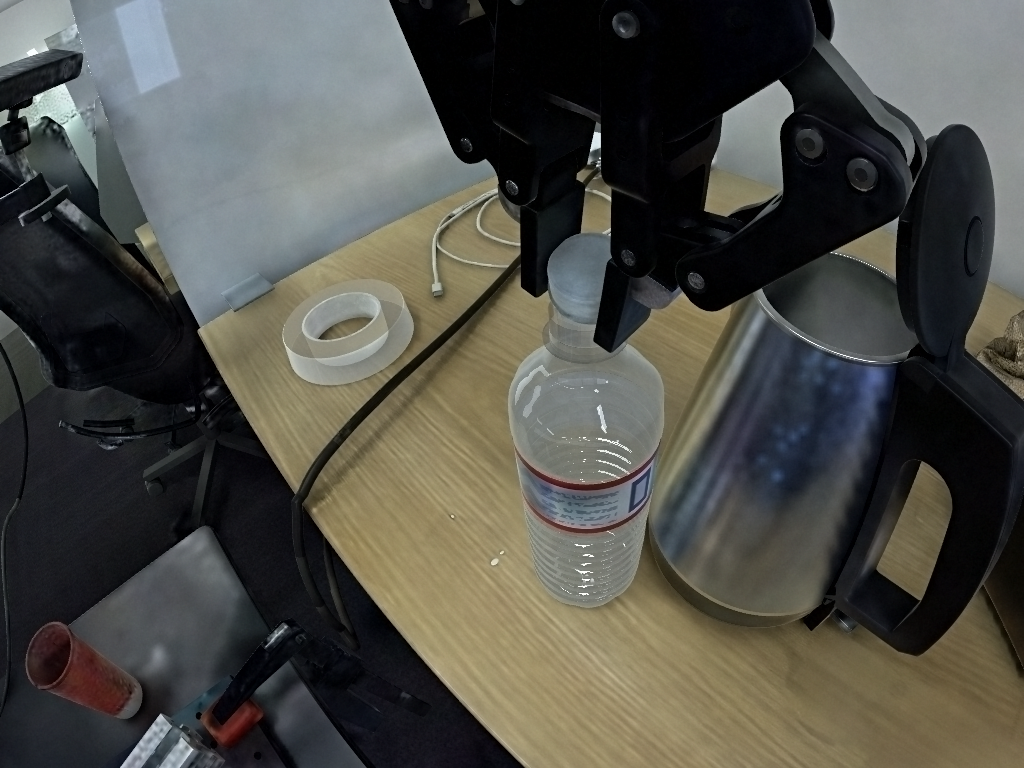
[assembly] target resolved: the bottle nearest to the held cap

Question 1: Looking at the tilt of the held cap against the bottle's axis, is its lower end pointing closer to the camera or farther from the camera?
farther

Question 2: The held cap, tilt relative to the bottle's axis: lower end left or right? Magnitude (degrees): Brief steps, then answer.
Lower end at [592, 285]
10 mm back along its center line: [590, 268]
If it were straight, that would be at [591, 259]
The difference has a component of 1.7 px left
At about 3.23 px/mm, that's 1.7 / 3.23 = 0.5 mm
Its top leans asin(0.5 / 10) = 3° that way, so its lower end points right
Answer: right, 3°

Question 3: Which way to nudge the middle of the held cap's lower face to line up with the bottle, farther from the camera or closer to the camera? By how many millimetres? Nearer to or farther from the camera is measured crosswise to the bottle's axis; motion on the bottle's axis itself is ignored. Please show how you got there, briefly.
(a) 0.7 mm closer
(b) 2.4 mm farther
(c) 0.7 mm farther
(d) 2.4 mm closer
Lower end at [592, 285], bottle at [584, 307]
Gap along the axis ≈ 10.3 mm
Pushed straight on, it lands at [592, 311]
Its miss has a component of 4.2 px closer to the camera
Scale that way ≈ 1.74 px/mm
Offset = 4.2 / 1.74 = 2.4 mm
Answer: b
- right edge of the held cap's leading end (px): [637, 283]
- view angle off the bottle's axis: 54°
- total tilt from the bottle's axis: 25°
